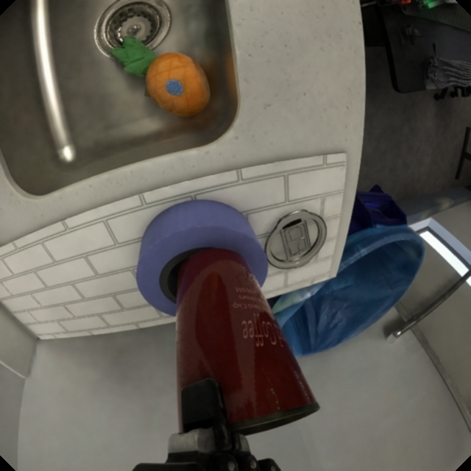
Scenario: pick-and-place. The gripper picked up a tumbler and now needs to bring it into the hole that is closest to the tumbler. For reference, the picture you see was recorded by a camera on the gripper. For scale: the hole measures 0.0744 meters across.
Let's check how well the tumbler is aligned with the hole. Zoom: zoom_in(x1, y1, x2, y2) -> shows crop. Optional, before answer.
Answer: zoom_in(70, 140, 360, 430)
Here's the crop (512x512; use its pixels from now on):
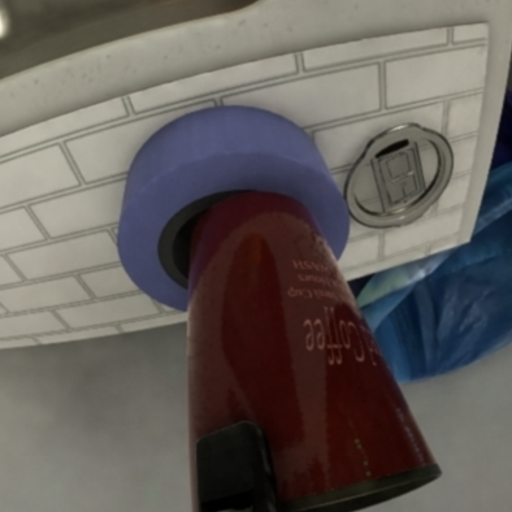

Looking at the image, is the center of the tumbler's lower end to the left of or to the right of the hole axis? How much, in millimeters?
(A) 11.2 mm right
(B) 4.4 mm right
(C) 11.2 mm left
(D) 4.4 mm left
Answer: A

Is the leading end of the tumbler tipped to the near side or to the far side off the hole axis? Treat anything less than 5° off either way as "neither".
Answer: neither

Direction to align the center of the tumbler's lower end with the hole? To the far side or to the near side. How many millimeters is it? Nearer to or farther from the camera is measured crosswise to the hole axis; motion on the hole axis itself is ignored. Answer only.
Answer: 12.4 mm to the far side

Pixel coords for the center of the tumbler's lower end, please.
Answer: (254, 240)

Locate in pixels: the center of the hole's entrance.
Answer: (236, 251)

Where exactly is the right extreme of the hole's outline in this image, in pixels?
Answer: (299, 239)

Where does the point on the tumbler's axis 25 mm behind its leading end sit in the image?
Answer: (262, 275)

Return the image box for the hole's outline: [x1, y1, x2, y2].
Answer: [171, 202, 299, 290]

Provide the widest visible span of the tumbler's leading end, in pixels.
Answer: 127

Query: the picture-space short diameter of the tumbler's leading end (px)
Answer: 89

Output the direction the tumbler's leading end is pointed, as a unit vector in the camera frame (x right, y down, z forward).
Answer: [-0.21, -0.56, 0.80]

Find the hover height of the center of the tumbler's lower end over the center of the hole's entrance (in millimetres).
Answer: 5.7

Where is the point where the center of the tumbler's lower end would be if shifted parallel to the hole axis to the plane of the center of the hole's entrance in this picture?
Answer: (253, 233)
